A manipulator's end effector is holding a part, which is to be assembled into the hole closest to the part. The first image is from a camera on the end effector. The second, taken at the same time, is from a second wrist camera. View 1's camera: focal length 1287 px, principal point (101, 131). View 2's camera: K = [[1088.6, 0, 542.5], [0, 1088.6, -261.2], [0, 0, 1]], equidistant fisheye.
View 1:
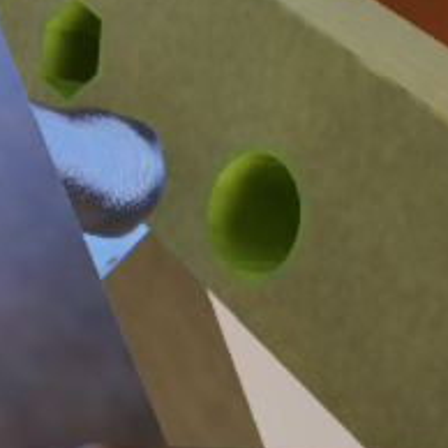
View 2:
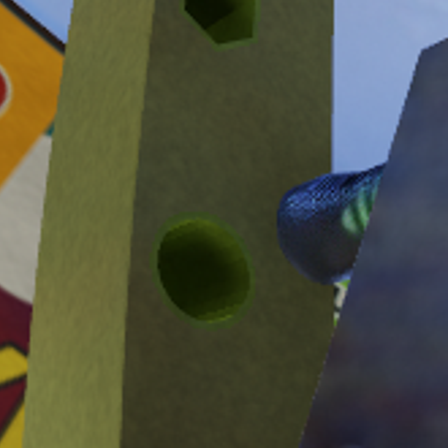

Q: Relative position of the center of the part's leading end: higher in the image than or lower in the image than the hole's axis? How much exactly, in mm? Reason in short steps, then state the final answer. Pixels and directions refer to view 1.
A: Leading end at (135, 183), hole at (252, 214)
Gap along the axis ≈ 23.3 mm
Pushed straight in, it lands at (257, 194)
Its miss has a component of 20.2 px toward the top of the picture
Scale that way ≈ 7.02 px/mm
Offset = 20.2 / 7.02 = 2.9 mm
So: Higher, 2.9 mm

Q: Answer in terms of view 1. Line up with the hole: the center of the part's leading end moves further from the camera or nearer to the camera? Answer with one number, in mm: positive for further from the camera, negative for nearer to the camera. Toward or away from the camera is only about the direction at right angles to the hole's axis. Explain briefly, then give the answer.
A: View 1: leading end at (135, 183), hole at (252, 214)
View 2: leading end at (302, 239), hole at (204, 270)
Let g be the gap along the axis, d the offset away from view 1's camera, and s the offset downward in view 1
s ≈ -2.9 mm
In view 1 it looks 15.5 mm out along the axis: 0.68 g + 0.73 d + 0.01 s = 15.5
In view 2 it looks 0.6 mm across the axis (down is positive): -1.0 d + 0.01 s = 0.6
Solving: g = 23.5 mm, d = -0.6 mm
So: 0.6

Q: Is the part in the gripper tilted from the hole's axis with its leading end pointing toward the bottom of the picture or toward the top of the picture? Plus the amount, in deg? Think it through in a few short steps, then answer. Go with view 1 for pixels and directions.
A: Leading end at (135, 183)
10 mm back along its center line: (78, 167)
If it were straight, that would be at (76, 177)
The difference has a component of 10.9 px toward the top of the picture
At about 7.94 px/mm, that's 10.9 / 7.94 = 1.4 mm
Its back end leans asin(1.4 / 10) = 8° that way, so its leading end points toward the bottom of the picture
So: Down, 8 deg
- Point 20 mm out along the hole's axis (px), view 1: (149, 206)
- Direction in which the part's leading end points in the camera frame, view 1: [0.74, 0.23, 0.63]
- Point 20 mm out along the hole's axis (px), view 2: (274, 245)
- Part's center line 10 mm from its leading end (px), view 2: (350, 222)
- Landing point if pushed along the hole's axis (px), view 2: (219, 269)

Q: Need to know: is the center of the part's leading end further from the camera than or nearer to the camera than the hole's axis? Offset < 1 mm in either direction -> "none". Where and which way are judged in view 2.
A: Further

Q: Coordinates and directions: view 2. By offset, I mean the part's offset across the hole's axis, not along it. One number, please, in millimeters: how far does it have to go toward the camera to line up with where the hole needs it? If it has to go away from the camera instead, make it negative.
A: +2.9 mm
